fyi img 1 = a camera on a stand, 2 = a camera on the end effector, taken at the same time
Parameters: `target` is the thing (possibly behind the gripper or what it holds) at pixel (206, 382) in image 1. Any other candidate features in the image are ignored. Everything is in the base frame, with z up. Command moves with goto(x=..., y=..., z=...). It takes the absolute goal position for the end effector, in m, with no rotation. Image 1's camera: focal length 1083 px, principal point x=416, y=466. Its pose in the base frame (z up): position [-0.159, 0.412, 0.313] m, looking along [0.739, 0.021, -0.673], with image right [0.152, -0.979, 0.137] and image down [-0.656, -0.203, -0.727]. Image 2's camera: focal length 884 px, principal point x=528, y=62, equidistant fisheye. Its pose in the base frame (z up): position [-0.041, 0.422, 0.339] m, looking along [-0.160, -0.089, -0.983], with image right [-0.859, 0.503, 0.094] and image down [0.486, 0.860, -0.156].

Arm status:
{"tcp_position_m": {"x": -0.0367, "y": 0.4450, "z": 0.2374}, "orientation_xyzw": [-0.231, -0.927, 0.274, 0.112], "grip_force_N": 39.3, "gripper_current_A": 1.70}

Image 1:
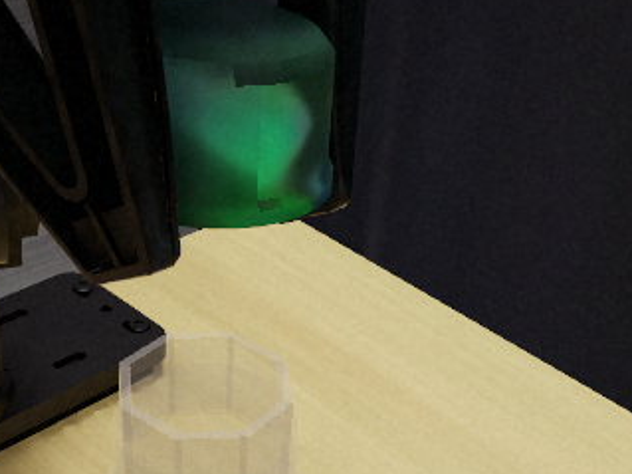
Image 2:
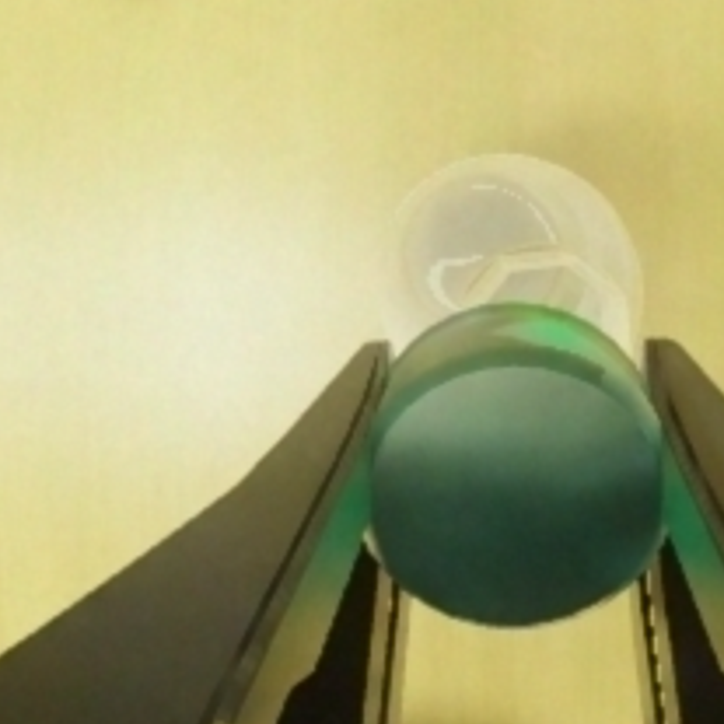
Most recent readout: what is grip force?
39.3 N
